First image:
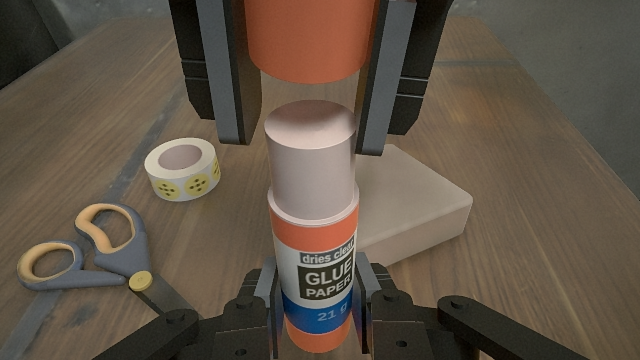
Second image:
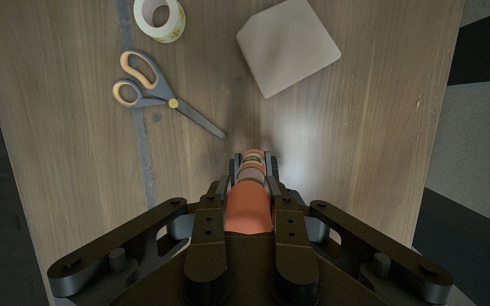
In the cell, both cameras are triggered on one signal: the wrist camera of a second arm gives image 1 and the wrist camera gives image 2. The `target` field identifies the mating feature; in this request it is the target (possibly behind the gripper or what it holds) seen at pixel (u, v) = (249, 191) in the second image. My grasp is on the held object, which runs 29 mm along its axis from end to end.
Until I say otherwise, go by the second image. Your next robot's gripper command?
Swing the held object's rear end 5° left and 8° toward the camera, pivoting on its leading end. Shift the held object 1 mm right and 3 mm away from the camera. Then push it straight on.
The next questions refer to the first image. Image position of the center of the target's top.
(310, 121)
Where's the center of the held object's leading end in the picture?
(307, 50)
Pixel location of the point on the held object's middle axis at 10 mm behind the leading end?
(309, 6)
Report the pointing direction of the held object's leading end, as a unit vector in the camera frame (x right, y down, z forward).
[-0.05, 0.65, 0.75]
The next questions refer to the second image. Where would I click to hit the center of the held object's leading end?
(247, 197)
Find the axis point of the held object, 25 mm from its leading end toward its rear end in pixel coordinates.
(248, 222)
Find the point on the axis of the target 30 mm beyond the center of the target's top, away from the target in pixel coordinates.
(247, 211)
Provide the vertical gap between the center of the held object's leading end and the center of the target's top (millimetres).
17 mm
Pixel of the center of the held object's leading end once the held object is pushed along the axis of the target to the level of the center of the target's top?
(249, 187)
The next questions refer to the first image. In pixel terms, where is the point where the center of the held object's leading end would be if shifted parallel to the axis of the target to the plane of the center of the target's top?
(310, 115)
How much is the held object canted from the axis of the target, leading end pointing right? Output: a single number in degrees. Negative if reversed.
-4
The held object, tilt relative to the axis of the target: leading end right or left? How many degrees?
Left, 4°
